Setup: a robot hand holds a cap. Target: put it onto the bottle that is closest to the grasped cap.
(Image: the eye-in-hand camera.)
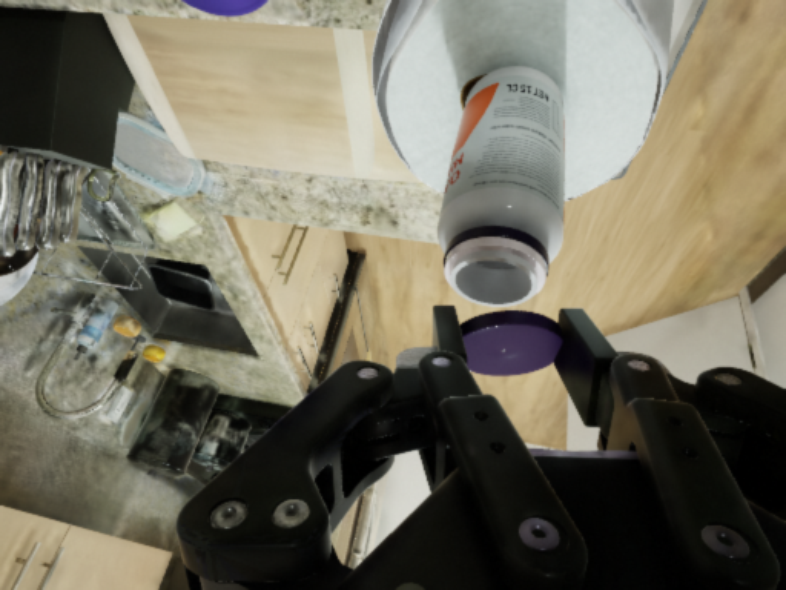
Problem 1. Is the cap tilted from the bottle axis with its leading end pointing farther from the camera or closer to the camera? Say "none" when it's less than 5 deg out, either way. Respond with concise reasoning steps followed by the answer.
If it were straight, the cap would be seen about 61° from end-on
It's seen about 61° from end-on
Its tail end leans 61 - 61 = 0°
Final answer: none
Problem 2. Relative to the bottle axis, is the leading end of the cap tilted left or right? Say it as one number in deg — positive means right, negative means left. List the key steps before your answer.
Leading end at (505, 339)
10 mm back along its center line: (507, 366)
If it were straight, that would be at (502, 366)
The difference has a component of 5.1 px right
At about 3.11 px/mm, that's 5.1 / 3.11 = 1.6 mm
Its tail end leans asin(1.6 / 10) = 9° that way, so its leading end points left
Final answer: -9
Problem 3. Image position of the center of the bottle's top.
(492, 284)
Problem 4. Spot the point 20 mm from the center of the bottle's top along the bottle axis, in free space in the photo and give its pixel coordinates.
(487, 330)
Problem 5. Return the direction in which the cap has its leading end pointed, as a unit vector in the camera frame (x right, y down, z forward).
[0.04, -0.82, 0.56]
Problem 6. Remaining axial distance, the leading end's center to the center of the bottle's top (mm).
23.2 mm
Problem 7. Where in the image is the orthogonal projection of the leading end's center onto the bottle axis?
(486, 338)
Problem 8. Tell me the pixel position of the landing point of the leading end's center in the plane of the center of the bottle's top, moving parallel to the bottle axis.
(510, 285)
